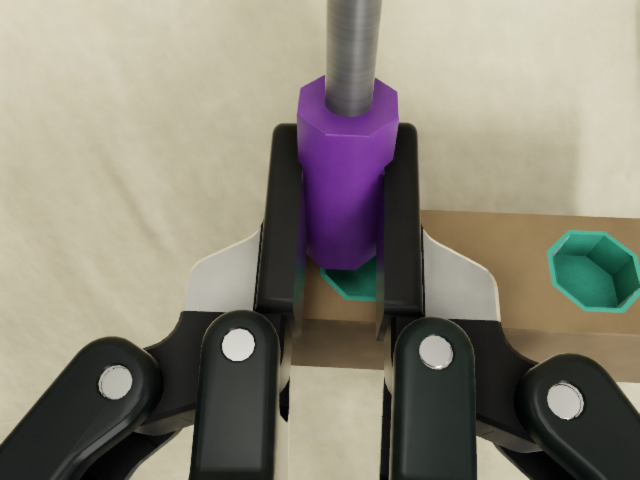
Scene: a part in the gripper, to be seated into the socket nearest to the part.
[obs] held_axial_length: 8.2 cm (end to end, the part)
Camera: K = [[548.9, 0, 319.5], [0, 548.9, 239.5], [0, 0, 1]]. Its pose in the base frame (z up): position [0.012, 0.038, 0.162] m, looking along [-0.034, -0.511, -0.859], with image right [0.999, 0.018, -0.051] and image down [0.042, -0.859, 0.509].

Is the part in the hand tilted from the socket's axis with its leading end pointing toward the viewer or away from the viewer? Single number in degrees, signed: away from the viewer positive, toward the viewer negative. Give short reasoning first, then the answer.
If it were straight, the part would be seen about 30° from end-on
It's seen about 38° from end-on
Its back end leans 38 - 30 = 8° away from the viewer, so its leading end points toward the viewer
So: -8
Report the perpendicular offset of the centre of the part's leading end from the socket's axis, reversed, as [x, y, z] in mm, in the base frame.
[5.9, -1.4, 2.5]
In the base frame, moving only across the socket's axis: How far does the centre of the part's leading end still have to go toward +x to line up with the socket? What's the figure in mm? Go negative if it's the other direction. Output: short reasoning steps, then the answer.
Move to the right ≈ 6.0 mm, along [1.00, -0.03, 0.05]
Move away from the viewer ≈ -2.5 mm, along [0.05, 0.50, -0.87]
x: 6.0 × 1.0 + -2.5 × 0.05 = 5.9 mm
So: 5.9
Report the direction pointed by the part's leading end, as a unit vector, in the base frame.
[-0.01, -0.93, -0.37]
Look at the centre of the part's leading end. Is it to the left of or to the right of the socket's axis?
Left
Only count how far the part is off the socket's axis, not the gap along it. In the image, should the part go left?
No
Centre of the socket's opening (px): [365, 259]
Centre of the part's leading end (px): [340, 239]
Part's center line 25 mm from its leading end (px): [345, 157]
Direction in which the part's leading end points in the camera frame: [-0.01, 0.61, 0.79]
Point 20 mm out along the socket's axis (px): [371, 212]
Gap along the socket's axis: 4.0 mm
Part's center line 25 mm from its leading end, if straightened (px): [343, 172]
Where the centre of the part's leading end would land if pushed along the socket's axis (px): [339, 247]
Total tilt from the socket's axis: 8 degrees
